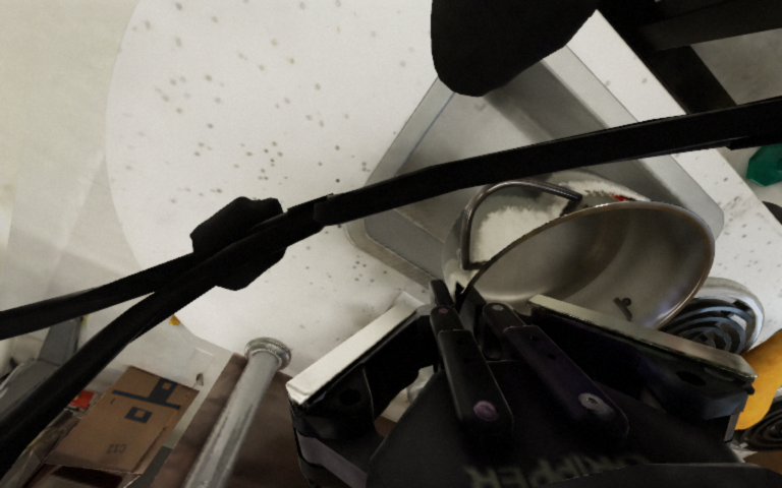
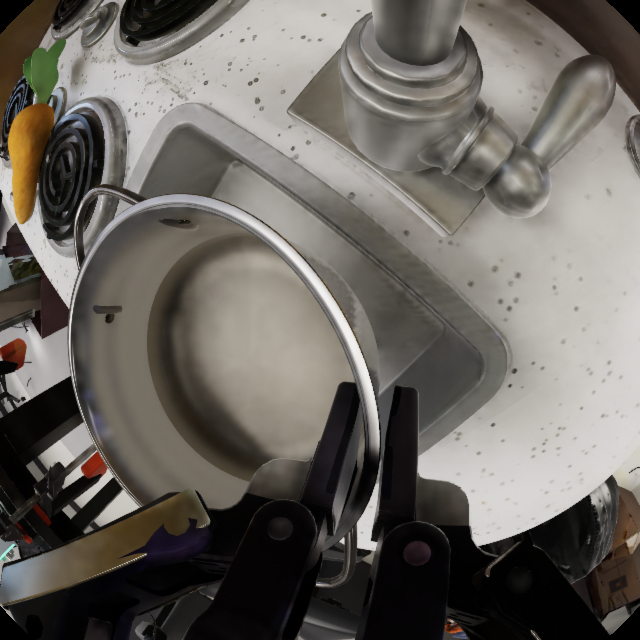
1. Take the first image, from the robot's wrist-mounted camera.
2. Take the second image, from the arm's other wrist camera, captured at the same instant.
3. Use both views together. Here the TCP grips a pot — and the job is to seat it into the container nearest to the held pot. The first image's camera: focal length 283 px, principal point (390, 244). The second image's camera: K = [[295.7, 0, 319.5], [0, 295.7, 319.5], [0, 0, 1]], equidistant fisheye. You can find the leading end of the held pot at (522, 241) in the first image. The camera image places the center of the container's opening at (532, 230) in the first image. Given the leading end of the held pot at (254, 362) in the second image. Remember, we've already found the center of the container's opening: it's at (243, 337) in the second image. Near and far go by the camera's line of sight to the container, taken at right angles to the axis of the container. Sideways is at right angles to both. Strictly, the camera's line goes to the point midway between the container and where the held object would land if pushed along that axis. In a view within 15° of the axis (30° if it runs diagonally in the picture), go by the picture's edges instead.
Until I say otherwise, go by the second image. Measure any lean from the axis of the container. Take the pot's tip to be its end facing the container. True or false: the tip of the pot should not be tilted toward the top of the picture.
False

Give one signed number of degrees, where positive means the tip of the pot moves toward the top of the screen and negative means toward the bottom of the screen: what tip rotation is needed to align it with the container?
9

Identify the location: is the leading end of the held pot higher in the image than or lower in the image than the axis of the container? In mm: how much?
13.8 mm lower

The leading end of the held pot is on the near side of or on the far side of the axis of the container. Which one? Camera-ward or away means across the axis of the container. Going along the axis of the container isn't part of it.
near side

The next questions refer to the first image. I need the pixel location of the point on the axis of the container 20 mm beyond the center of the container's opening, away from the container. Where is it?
(544, 241)

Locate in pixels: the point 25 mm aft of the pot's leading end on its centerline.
(539, 264)

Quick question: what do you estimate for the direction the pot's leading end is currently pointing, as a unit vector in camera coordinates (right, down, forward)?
[-0.06, -0.59, 0.80]

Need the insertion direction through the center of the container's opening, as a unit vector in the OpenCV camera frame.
[0.01, -0.46, 0.89]

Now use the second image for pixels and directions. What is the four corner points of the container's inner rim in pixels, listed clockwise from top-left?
(178, 117), (495, 368), (315, 502), (98, 312)

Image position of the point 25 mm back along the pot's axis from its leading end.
(225, 378)

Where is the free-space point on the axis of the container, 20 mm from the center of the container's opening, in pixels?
(225, 350)

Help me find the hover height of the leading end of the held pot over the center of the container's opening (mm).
24.0

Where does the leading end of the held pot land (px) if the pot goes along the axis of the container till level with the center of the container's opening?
(273, 344)

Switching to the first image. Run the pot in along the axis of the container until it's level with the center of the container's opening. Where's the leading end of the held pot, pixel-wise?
(509, 228)
